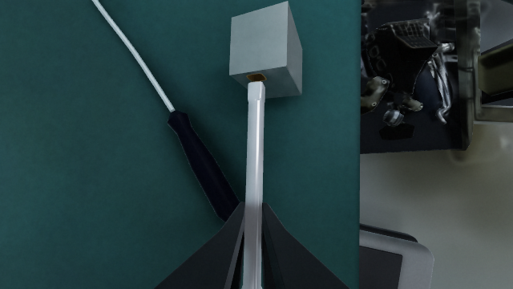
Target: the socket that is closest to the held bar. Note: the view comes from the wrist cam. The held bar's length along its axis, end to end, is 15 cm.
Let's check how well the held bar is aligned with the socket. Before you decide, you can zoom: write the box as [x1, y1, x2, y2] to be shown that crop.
[210, 60, 310, 160]
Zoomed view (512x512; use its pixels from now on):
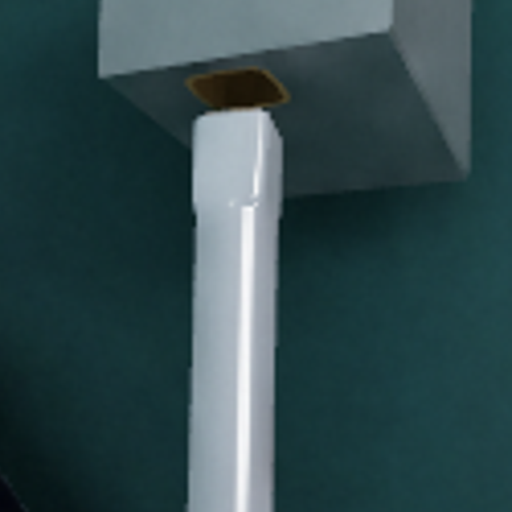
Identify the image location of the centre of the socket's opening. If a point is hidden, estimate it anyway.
(238, 90)
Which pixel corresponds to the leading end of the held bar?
(239, 122)
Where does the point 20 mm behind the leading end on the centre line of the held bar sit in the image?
(235, 278)
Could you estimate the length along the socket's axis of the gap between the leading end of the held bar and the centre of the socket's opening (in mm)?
8
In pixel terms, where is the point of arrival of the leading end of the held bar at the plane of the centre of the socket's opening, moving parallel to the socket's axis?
(240, 63)
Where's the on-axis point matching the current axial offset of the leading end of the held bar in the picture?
(236, 146)
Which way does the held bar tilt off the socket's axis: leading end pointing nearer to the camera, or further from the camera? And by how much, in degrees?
4° further
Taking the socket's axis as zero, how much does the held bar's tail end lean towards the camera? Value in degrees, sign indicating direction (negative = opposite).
4
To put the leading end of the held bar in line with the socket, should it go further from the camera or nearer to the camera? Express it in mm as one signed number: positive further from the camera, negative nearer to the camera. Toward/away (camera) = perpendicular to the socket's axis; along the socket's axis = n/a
8
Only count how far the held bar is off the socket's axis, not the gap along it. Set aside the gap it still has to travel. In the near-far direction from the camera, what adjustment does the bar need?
Move it farther from the camera.
